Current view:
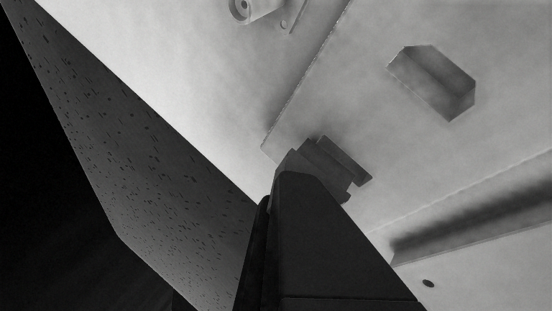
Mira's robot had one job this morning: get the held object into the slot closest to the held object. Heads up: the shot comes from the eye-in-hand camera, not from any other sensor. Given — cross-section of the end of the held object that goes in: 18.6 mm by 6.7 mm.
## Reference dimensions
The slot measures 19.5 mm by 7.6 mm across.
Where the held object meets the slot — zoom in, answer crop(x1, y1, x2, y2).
crop(280, 90, 440, 250)
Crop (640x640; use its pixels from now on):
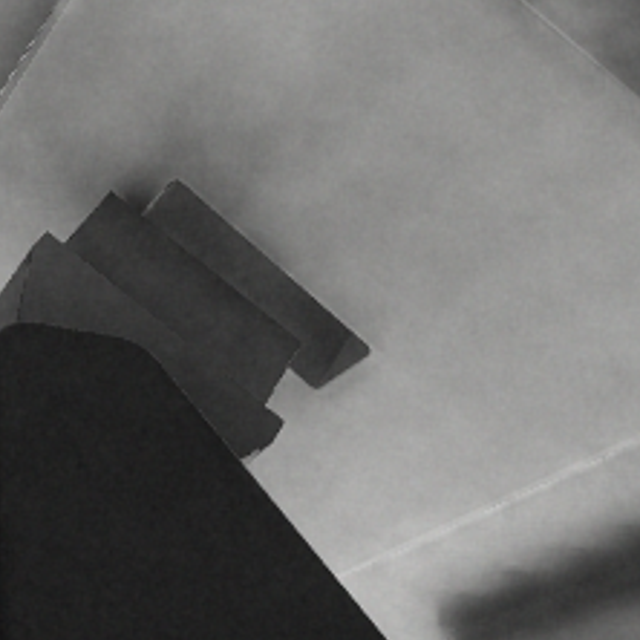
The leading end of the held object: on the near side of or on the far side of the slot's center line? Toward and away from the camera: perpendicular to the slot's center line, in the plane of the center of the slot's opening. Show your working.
Leading end at (184, 290), slot at (245, 286)
Gap along the axis ≈ 1.8 mm
Pushed straight in, it lands at (195, 276)
Its miss has a component of 22.5 px to the far side
Scale that way ≈ 8.69 px/mm
Offset = 22.5 / 8.69 = 2.6 mm
Final answer: far side
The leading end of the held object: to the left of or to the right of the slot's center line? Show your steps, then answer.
Leading end at (184, 290), slot at (245, 286)
Gap along the axis ≈ 1.8 mm
Pushed straight in, it lands at (195, 276)
Its miss has a component of 46.3 px left
Scale that way ≈ 12.92 px/mm
Offset = 46.3 / 12.92 = 3.6 mm
Final answer: left
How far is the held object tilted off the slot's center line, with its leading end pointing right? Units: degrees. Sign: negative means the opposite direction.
-2
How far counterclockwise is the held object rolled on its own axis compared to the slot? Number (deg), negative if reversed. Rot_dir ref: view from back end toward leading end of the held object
+3
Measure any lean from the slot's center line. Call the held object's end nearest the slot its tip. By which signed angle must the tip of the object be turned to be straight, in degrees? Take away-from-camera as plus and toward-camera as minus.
-6°
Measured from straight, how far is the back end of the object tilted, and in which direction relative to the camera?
6°, toward the camera
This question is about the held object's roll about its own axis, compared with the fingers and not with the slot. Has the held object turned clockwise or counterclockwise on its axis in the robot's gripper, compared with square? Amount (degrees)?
clockwise, 1°
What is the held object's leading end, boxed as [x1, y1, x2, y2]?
[73, 190, 302, 386]
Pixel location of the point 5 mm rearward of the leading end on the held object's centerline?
(157, 326)
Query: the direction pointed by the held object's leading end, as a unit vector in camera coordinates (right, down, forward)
[0.51, -0.53, 0.68]
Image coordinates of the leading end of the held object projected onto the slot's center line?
(235, 300)
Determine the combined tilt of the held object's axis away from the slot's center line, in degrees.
6°
